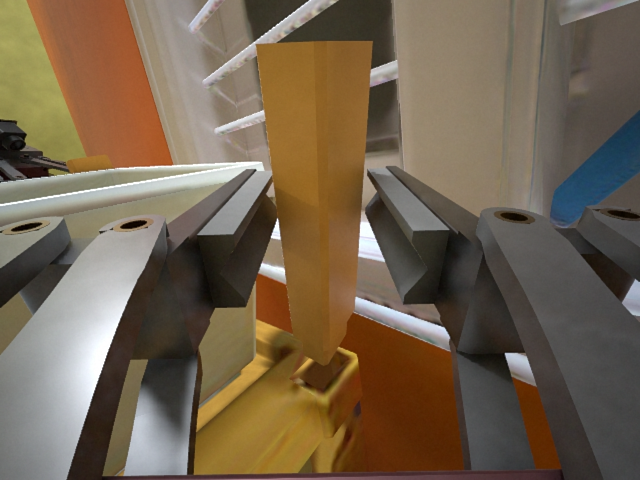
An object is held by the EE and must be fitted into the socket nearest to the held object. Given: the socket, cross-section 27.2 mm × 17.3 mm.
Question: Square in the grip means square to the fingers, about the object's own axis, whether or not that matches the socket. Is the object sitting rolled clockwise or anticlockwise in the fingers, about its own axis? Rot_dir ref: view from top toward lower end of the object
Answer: clockwise
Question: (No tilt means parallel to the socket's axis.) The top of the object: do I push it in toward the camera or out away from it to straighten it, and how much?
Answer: Out away from the camera, 18 degrees
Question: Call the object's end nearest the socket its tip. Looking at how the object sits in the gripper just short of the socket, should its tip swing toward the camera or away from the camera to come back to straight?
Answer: Its tip should swing 18° toward the camera.
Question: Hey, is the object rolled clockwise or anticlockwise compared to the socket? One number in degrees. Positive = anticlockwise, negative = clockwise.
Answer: 7
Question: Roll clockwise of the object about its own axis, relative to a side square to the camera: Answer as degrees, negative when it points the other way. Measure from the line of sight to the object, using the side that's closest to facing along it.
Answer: 31
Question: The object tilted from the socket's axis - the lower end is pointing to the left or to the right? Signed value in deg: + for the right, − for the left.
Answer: -5
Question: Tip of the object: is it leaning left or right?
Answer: Left.
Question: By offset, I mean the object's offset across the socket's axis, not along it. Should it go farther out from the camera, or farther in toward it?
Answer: Farther in toward the camera, 5 mm.
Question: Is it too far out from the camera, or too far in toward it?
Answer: Too far out from the camera, 5 mm.
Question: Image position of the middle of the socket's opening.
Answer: [323, 367]
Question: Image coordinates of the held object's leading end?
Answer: [325, 342]
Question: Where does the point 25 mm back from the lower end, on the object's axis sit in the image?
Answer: [324, 313]
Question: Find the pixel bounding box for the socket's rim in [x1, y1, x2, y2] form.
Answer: [296, 347, 349, 390]
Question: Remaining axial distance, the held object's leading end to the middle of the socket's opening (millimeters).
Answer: 12 mm
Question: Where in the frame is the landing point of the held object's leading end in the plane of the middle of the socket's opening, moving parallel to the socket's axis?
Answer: [328, 359]
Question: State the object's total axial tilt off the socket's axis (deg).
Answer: 19
